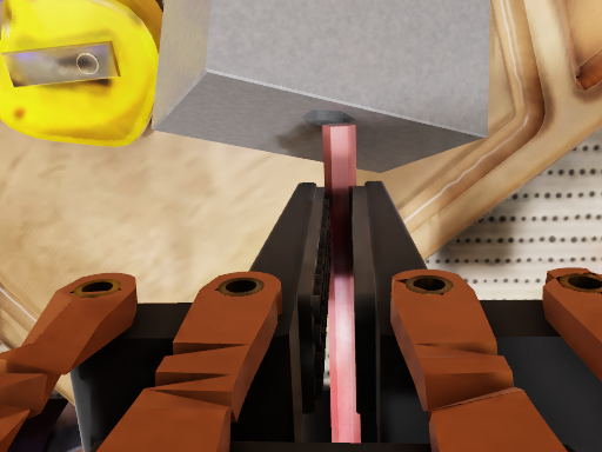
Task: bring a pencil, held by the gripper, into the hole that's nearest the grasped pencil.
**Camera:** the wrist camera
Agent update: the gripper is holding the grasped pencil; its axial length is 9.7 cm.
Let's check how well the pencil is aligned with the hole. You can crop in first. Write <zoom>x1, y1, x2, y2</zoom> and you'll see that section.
<zoom>230, 70, 420, 260</zoom>
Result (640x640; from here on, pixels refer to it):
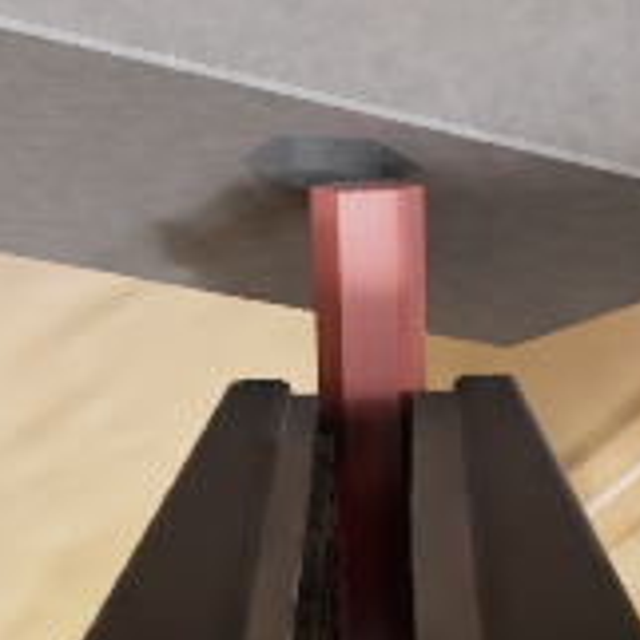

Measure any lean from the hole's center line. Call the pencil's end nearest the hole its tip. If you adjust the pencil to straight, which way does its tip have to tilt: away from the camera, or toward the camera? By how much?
Away from the camera, 24.6 degrees

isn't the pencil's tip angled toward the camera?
yes

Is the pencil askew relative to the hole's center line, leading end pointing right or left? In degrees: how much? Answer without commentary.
left, 4.8°

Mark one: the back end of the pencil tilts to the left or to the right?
right
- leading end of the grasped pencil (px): [367, 186]
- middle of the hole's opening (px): [331, 164]
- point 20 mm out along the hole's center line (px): [314, 446]
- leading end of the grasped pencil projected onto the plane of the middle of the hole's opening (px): [368, 157]
